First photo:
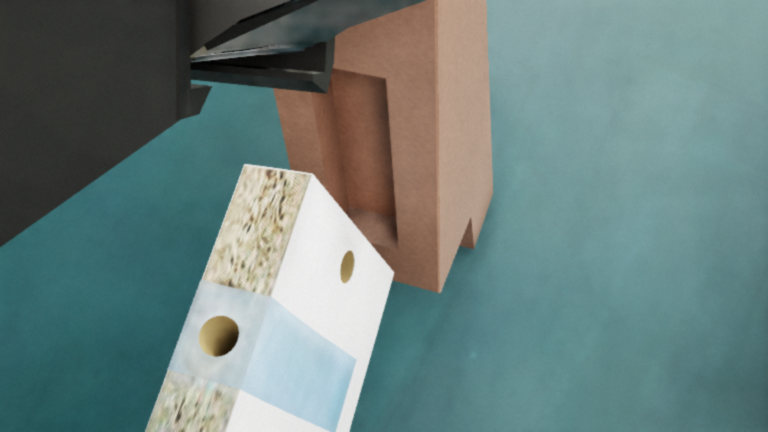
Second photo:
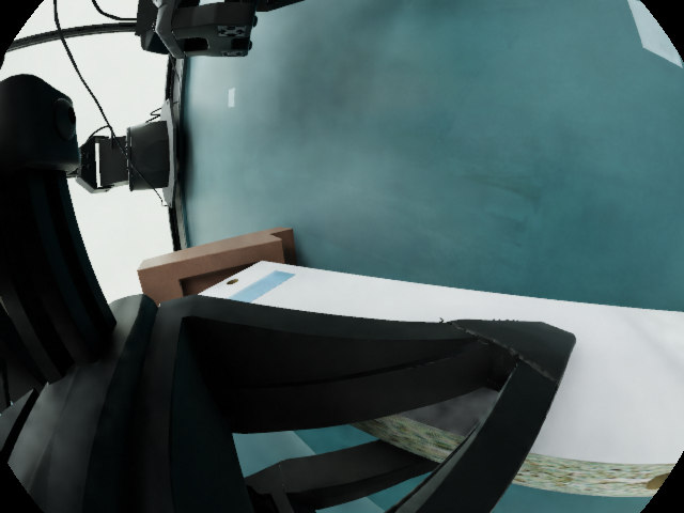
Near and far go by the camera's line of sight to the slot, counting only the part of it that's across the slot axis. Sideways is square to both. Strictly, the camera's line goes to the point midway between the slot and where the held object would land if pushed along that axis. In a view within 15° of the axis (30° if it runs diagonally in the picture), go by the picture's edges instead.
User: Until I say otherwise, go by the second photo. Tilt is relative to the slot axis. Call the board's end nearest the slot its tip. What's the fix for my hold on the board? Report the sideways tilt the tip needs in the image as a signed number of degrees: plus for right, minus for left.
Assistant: 19°
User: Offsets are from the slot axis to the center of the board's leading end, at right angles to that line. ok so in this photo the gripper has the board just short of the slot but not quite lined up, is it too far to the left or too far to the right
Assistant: too far to the right
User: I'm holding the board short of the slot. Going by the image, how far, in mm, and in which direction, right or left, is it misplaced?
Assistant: 0.9 mm, right
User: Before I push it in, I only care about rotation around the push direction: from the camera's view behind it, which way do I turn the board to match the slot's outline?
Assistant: Clockwise
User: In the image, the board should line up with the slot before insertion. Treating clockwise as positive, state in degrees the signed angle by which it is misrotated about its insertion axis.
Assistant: -8°
